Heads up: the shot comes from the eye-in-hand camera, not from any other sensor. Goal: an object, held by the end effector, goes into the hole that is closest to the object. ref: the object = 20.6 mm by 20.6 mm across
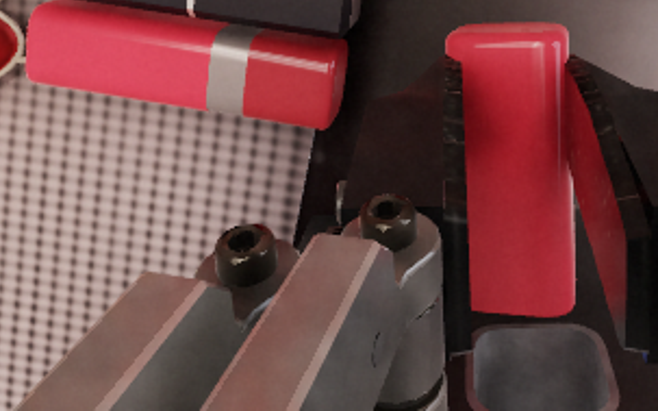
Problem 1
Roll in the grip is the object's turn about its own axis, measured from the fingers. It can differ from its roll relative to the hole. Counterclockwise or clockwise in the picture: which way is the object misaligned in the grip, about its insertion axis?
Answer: clockwise
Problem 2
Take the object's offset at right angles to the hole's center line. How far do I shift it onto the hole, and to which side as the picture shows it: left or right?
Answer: 3.3 mm to the right
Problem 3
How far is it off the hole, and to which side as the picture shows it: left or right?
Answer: 3.3 mm to the left
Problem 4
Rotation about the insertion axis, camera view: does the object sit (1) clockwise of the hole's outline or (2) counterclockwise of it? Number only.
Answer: 1
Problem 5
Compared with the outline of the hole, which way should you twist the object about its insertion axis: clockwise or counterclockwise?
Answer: Twist it counterclockwise.
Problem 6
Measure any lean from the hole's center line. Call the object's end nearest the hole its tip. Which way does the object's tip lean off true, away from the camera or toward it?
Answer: Toward
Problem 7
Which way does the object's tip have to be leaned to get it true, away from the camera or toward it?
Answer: Away
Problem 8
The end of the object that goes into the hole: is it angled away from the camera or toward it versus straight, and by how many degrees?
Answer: Toward the camera, 6°
